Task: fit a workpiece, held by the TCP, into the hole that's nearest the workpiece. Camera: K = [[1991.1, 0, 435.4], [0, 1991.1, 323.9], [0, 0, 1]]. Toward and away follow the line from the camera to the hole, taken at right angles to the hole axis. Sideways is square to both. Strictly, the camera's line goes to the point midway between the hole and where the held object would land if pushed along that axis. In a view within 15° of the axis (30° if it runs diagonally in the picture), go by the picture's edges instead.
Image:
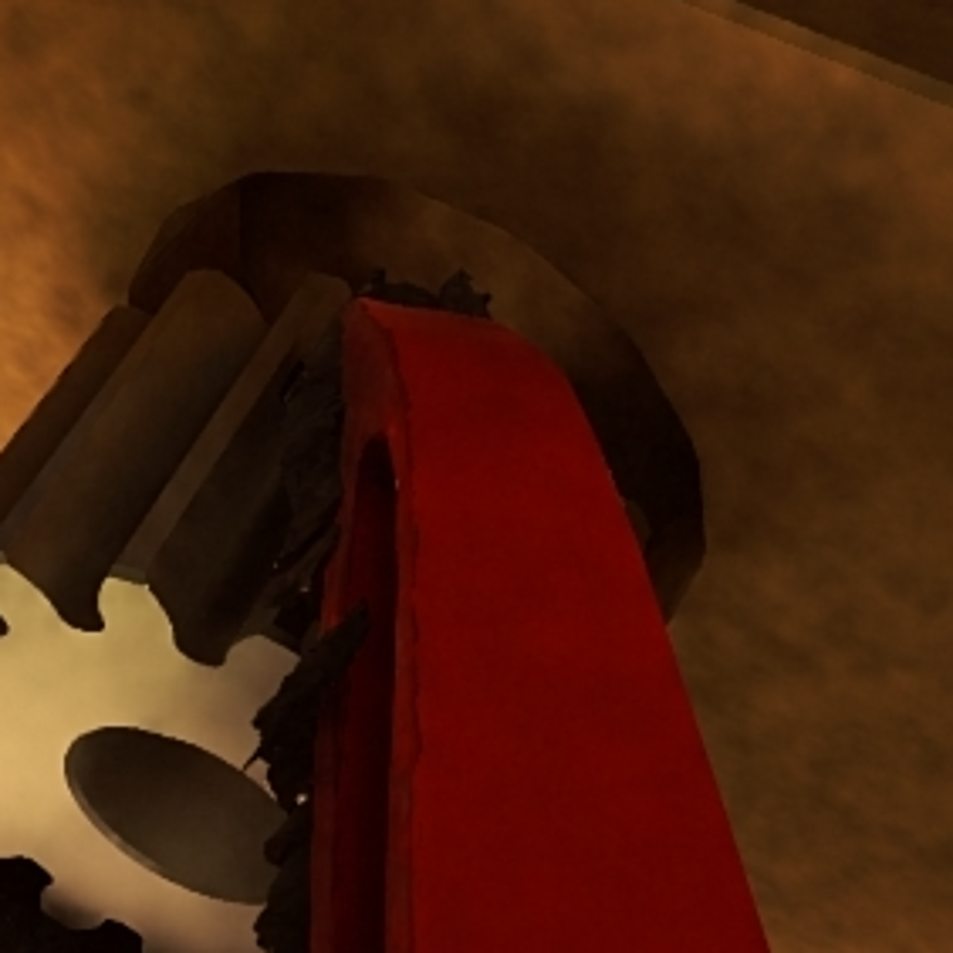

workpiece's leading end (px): (357, 514)
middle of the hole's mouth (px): (401, 441)
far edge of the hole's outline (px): (295, 592)
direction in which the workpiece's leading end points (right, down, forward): [0.36, -0.63, 0.69]
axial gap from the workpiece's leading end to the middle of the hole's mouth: 0.44 cm
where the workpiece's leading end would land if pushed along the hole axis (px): (387, 471)
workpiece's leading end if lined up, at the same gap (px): (371, 484)

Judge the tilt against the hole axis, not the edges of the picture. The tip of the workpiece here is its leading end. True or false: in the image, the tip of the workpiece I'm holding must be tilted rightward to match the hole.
True

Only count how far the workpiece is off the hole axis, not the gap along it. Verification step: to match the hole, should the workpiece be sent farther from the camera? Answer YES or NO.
NO

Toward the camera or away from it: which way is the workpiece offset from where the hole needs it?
Away
